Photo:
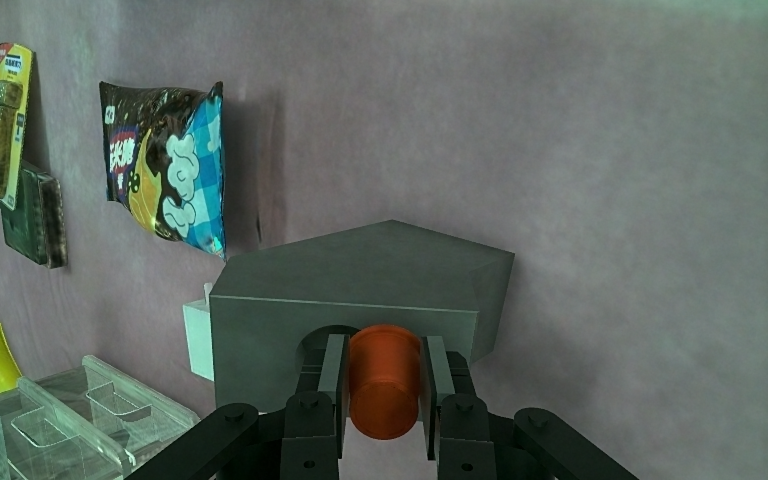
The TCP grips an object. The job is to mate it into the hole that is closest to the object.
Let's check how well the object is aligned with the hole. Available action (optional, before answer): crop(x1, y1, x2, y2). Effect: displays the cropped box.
crop(250, 140, 590, 480)
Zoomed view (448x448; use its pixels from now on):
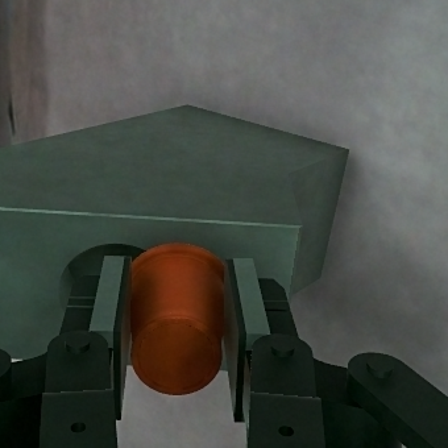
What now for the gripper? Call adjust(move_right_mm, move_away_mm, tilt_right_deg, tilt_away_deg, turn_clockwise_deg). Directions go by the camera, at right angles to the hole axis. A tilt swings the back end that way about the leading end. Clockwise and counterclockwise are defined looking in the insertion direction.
adjust(-16.4, 6.2, 1, 6, 0)
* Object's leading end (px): (177, 294)
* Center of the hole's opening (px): (117, 293)
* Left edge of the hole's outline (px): (58, 290)
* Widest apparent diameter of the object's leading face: 116 px
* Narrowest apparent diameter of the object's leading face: 102 px
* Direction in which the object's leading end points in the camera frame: [0.01, -0.31, 0.95]
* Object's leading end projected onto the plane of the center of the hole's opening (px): (177, 279)
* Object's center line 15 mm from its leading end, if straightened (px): (177, 330)
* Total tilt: 6°
